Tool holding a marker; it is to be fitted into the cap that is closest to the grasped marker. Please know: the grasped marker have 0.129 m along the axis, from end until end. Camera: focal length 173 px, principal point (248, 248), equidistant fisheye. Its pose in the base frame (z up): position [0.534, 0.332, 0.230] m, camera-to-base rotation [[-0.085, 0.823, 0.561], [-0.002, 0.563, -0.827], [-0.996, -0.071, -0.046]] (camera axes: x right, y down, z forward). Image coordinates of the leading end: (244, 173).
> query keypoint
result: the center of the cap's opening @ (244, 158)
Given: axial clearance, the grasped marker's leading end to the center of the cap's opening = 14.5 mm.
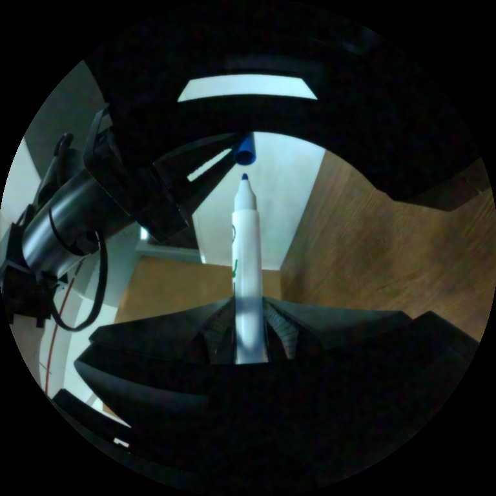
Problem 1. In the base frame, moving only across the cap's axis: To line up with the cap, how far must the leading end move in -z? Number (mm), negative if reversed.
-0.1
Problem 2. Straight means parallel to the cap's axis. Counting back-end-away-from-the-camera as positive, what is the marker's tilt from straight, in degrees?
9 degrees
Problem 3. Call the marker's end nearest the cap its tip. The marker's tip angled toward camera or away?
toward
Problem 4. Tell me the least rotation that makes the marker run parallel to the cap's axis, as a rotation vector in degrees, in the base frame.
[2, 0, 9]
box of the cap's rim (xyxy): [234, 150, 254, 164]
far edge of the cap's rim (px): (244, 164)
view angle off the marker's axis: 56 degrees
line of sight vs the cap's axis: 41 degrees
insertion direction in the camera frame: [-0.01, -0.95, 0.32]
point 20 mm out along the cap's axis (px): (244, 179)
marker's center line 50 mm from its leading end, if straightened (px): (245, 249)
